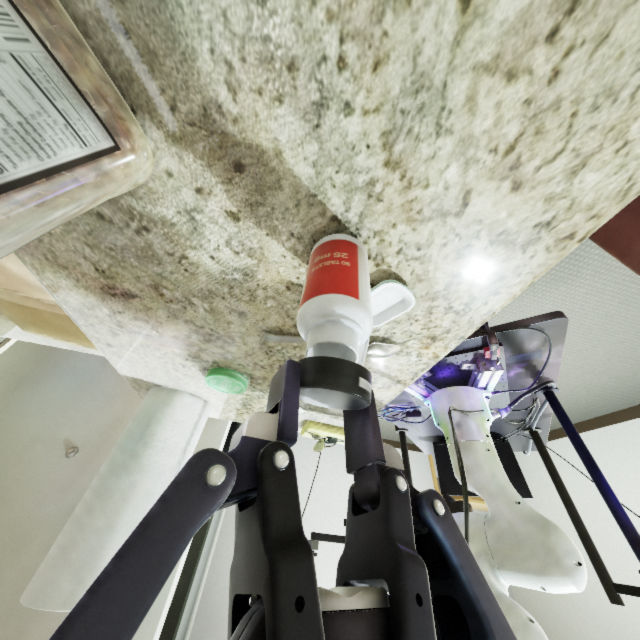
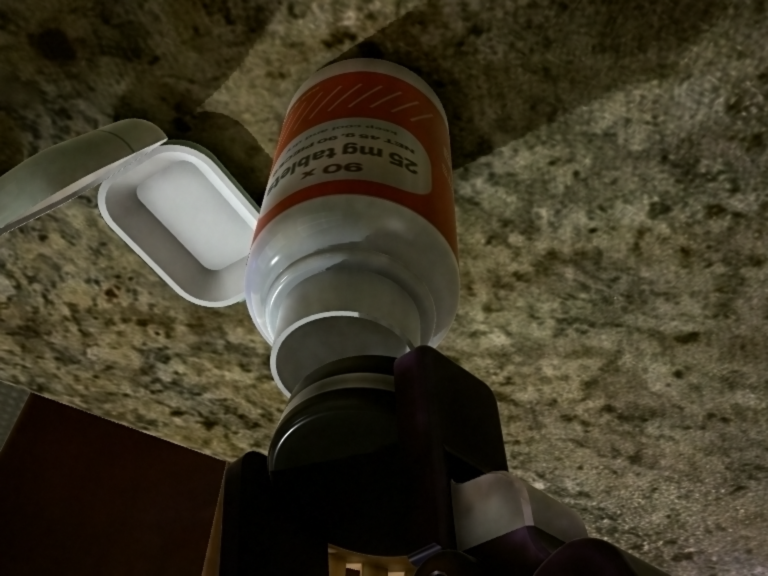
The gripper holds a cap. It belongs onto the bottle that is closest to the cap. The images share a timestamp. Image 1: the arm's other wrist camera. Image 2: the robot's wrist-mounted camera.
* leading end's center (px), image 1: [332, 372]
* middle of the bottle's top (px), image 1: [332, 357]
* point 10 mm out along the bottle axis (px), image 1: [330, 372]
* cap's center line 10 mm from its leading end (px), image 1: [330, 391]
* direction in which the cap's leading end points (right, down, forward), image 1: [0.16, -0.83, 0.53]
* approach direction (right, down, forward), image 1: [0.09, -0.74, 0.67]
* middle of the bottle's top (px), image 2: [345, 368]
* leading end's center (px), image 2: [383, 434]
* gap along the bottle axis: 15 mm
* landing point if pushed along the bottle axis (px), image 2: [385, 380]
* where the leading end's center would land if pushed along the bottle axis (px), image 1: [334, 348]
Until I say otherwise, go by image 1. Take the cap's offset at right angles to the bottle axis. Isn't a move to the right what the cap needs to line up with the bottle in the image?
No
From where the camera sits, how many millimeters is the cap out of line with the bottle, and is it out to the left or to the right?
1 mm, to the right
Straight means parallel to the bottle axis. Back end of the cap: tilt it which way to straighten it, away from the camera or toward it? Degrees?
Toward the camera, 10°
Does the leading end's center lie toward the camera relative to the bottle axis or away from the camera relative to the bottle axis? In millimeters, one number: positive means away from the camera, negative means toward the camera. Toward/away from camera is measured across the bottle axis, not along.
-9
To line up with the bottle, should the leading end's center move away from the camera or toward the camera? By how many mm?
9 mm away
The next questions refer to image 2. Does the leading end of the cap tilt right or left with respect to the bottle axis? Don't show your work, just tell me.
right
